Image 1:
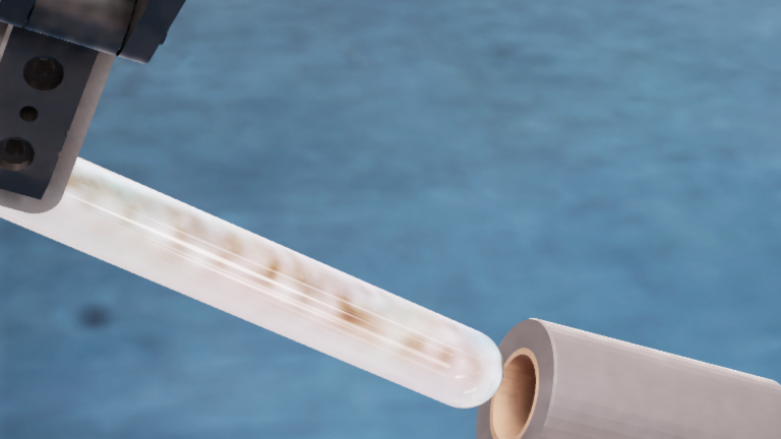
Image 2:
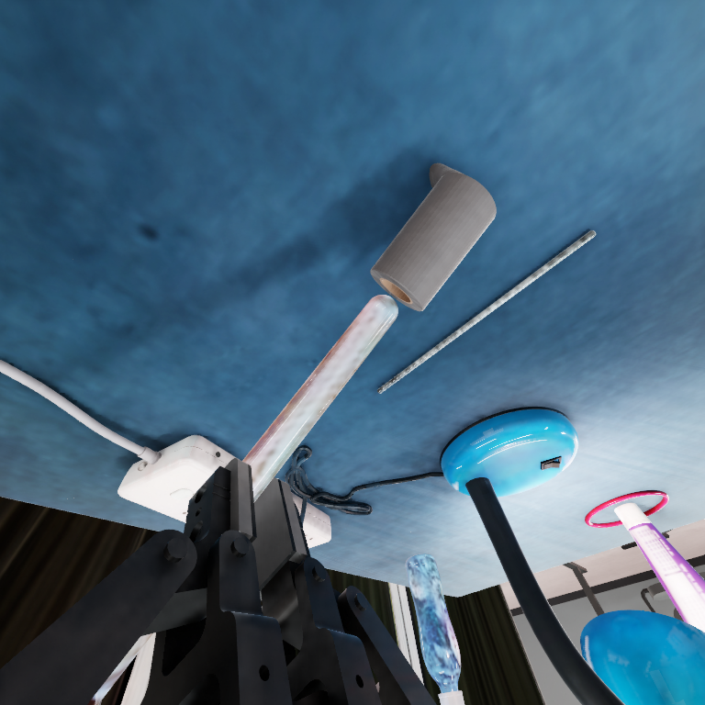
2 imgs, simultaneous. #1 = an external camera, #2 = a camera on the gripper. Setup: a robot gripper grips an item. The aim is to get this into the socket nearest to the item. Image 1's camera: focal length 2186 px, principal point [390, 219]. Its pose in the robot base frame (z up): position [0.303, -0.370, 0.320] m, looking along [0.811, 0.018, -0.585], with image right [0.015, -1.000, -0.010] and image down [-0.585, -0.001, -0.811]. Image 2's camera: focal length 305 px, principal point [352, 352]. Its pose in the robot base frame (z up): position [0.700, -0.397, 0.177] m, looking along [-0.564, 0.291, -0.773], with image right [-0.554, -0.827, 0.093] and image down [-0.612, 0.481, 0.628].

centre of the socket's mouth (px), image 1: [514, 398]
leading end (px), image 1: [497, 382]
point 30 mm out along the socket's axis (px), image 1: [373, 363]
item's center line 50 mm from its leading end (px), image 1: [268, 284]
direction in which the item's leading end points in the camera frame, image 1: [0.85, 0.38, 0.35]
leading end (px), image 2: [391, 298]
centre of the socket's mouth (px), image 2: [395, 291]
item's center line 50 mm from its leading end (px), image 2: [325, 382]
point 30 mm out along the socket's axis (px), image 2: [357, 340]
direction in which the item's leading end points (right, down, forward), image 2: [0.61, -0.78, 0.12]
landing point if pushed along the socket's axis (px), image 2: [397, 291]
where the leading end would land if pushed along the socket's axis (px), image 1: [518, 387]
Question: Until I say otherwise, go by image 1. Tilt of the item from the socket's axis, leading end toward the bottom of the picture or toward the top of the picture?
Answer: down
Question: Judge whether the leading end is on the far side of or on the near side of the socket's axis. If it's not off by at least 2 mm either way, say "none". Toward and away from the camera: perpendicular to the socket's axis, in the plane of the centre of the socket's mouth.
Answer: none
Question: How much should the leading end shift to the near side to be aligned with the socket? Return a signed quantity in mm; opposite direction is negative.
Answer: -0.7
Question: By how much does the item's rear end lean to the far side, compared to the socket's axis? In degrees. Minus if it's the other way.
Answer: -0.2
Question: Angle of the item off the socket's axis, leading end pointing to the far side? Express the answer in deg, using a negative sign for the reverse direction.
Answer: 0.2
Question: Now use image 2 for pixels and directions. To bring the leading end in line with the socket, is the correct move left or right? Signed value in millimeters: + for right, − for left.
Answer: -0.5
